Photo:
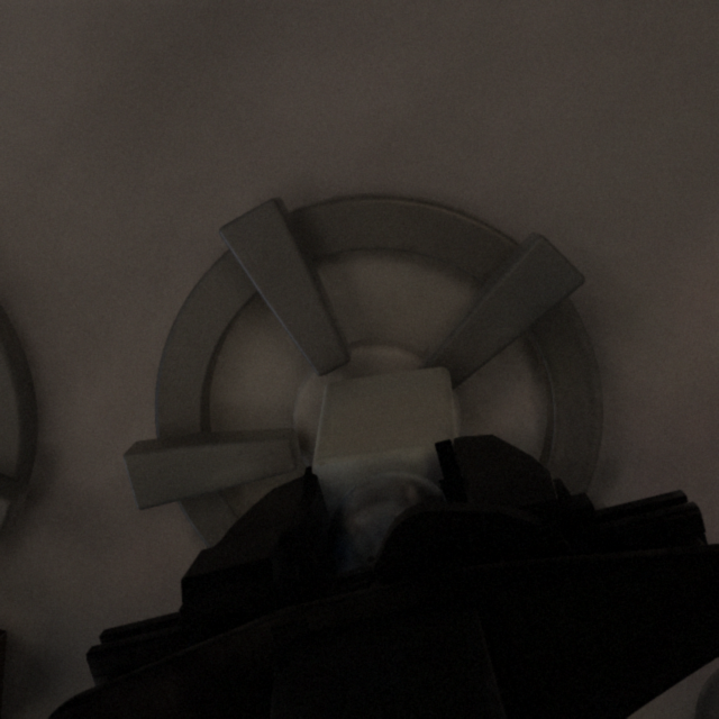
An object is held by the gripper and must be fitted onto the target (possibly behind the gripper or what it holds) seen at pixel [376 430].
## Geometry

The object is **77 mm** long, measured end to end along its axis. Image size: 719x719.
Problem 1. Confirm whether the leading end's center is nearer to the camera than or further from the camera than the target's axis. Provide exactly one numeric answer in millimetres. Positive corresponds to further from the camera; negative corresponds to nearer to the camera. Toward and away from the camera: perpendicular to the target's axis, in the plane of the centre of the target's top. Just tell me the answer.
-3.8
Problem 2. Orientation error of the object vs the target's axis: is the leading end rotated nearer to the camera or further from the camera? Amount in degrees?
0 degrees
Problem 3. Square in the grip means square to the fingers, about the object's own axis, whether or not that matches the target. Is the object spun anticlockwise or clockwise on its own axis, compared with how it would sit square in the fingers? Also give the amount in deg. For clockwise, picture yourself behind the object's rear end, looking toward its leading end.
7 degrees clockwise
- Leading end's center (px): (394, 433)
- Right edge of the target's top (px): (438, 433)
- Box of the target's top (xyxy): [314, 370, 438, 488]
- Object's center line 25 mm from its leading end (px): (393, 467)
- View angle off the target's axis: 19 degrees
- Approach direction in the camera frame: [0.04, -0.24, 0.97]
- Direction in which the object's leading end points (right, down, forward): [0.05, -0.23, 0.97]
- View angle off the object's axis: 19 degrees
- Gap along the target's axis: 12.5 mm
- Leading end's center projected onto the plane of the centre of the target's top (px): (394, 418)
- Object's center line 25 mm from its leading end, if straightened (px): (394, 467)
